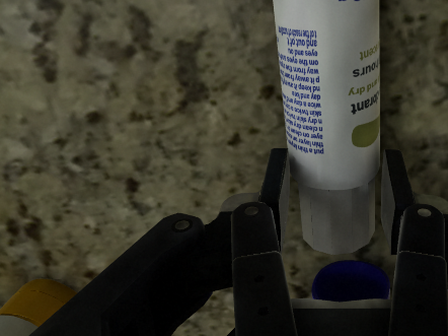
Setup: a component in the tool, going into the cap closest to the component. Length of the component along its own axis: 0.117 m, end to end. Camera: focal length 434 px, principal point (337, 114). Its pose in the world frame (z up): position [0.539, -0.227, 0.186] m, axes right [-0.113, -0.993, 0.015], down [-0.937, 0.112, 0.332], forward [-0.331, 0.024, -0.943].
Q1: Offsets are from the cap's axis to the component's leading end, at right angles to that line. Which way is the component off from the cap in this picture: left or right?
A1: left

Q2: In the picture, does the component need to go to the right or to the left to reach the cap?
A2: It needs to go to the right.

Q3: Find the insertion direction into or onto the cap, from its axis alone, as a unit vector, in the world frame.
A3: [-1.00, 0.08, 0.01]

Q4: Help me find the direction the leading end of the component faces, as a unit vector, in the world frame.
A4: [-0.99, 0.07, -0.12]

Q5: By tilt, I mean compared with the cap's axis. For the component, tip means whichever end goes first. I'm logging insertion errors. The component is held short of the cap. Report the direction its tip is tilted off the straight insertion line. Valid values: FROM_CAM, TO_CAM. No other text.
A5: FROM_CAM

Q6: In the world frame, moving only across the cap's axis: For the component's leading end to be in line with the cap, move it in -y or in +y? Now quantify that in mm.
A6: -y, 5 mm
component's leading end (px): (338, 228)
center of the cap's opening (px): (350, 284)
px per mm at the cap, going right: 2.1
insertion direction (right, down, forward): [0.03, 0.95, 0.32]
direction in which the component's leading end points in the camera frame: [0.04, 0.90, 0.44]
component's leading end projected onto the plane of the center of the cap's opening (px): (340, 287)
